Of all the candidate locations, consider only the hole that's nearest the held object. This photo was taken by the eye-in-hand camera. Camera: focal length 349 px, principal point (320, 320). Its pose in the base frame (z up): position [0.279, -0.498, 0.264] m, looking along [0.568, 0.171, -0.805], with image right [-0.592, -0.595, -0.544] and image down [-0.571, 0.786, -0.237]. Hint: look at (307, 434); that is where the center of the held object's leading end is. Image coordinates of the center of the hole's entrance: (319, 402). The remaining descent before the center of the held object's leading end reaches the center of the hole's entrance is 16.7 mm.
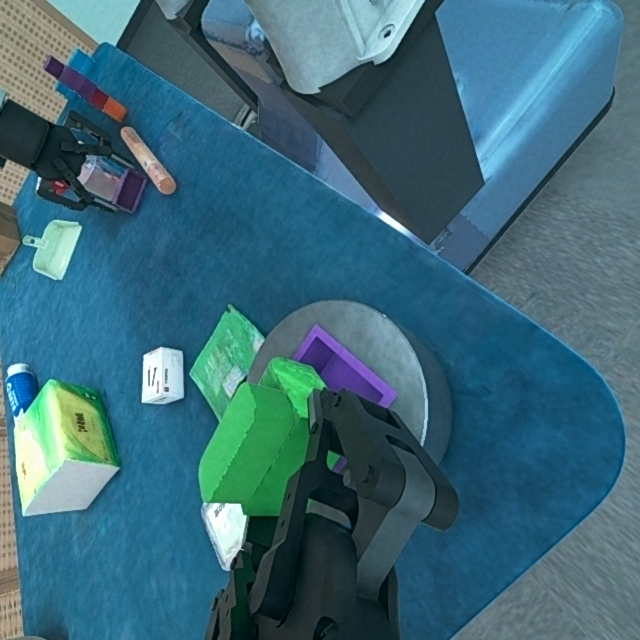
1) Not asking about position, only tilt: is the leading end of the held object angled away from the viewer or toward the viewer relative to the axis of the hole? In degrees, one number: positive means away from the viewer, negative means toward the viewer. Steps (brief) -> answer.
If it were straight, the held object would be seen about 35° from end-on
It's seen about 54° from end-on
Its tail end leans 54 - 35 = 19° away from the viewer, so its leading end points toward the viewer
=> -19

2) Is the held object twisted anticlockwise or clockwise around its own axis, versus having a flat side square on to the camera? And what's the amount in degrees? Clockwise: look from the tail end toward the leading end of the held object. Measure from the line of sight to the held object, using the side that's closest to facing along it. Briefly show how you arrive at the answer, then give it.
Across its leading end, its midline runs from (284, 473) to (332, 393)
Square to the camera, that would run from (298, 490) to (315, 384)
So it's rolled about 36° clockwise
=> Clockwise, 36 degrees

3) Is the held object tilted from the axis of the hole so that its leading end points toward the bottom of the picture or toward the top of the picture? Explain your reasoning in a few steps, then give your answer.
Leading end at (307, 434)
50 mm back along its center line: (234, 422)
If it were straight, that would be at (251, 437)
The difference has a component of 13.5 px toward the top of the picture
At about 1.98 px/mm, that's 13.5 / 1.98 = 6.8 mm
Its tail end leans asin(6.8 / 50) = 8° that way, so its leading end points toward the bottom of the picture
=> Down

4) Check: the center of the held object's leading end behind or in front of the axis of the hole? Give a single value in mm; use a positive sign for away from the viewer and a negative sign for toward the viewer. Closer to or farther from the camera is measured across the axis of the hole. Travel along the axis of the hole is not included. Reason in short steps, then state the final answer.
Leading end at (307, 434), hole at (319, 402)
Gap along the axis ≈ 16.7 mm
Pushed straight in, it lands at (321, 434)
Its miss has a component of 2.8 px toward the viewer
Scale that way ≈ 1.24 px/mm
Offset = 2.8 / 1.24 = 2.3 mm
=> -2.3

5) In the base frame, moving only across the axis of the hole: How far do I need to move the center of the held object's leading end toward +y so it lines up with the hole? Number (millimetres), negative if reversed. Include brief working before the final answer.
Move toward the bottom of the picture ≈ -20.6 mm, along [-0.69, 0.72, 0.00]
Move away from the viewer ≈ 2.3 mm, along [0.72, 0.69, 0.00]
y: -20.6 × 0.72 + 2.3 × 0.69 = -13.2 mm
=> -13.2

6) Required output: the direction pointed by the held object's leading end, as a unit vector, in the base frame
[-0.33, -0.13, -0.93]

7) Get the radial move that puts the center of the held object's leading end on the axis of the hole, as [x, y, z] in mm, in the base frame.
[15.9, -13.3, 0.0]

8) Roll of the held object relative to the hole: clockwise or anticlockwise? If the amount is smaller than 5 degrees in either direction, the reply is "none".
none

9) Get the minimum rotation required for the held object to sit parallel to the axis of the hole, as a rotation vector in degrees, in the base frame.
[8, -19, 0]

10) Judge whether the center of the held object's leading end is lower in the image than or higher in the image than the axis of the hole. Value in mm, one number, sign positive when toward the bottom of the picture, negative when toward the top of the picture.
20.6

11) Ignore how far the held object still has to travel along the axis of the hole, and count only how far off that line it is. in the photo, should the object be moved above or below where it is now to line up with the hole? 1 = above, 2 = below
1

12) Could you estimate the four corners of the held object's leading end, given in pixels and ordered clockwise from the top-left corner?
(312, 366), (357, 428), (302, 516), (270, 439)

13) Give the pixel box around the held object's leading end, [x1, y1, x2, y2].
[270, 366, 357, 516]

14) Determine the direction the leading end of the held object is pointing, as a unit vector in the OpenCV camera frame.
[0.78, 0.31, 0.54]

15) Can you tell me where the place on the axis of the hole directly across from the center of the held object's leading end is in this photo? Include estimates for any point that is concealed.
(305, 401)
